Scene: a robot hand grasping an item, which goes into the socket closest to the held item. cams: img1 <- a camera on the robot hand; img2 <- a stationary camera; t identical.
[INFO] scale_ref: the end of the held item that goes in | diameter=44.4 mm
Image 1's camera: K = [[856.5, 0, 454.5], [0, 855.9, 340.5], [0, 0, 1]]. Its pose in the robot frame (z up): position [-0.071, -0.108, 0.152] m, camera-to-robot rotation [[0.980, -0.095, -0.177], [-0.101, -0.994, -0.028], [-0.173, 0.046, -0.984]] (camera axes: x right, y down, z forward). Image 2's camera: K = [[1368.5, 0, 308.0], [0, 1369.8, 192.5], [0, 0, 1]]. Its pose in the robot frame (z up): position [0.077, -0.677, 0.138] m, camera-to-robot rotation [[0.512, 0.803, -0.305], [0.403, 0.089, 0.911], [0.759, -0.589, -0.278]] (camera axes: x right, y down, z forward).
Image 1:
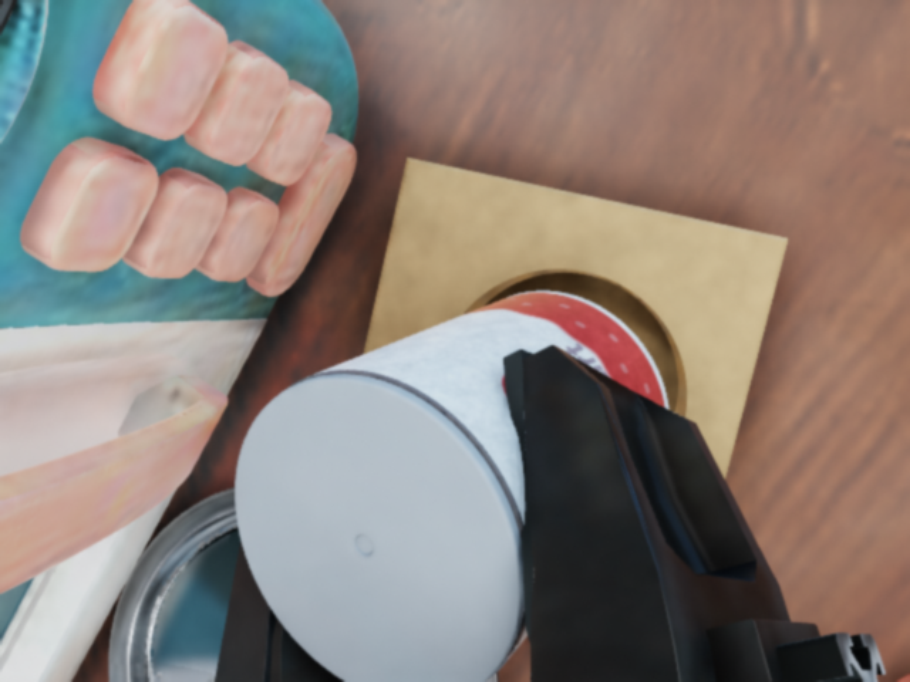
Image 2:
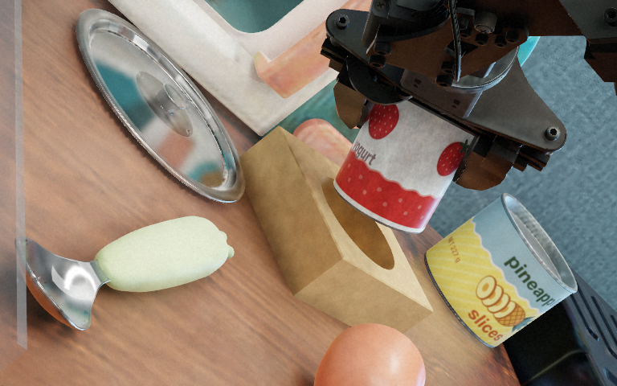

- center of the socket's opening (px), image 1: x=557, y=394
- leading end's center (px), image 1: x=554, y=406
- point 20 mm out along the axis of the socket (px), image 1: x=551, y=406
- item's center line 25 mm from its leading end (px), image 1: x=491, y=452
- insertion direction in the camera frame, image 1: [0.17, -0.05, 0.98]
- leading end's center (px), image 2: x=377, y=207
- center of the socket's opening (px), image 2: x=358, y=222
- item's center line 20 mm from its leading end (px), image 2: x=399, y=167
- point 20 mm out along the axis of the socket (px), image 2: x=394, y=195
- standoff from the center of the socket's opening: 11.4 mm
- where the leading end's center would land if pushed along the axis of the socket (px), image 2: x=357, y=222
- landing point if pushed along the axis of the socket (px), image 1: x=557, y=399

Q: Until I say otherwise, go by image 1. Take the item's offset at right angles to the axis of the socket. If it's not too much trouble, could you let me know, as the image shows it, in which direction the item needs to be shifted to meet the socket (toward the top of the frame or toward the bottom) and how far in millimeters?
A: Toward the top of the frame, 1.0 mm

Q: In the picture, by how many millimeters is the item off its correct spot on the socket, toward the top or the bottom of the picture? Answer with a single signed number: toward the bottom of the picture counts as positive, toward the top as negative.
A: +1.0 mm

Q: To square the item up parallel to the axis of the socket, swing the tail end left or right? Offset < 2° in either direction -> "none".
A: right

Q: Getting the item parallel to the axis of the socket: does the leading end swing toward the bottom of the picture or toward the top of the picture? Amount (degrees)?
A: down, 11°

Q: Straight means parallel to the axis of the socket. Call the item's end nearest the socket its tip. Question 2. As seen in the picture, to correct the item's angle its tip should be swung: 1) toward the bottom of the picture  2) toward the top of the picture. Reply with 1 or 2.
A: 1
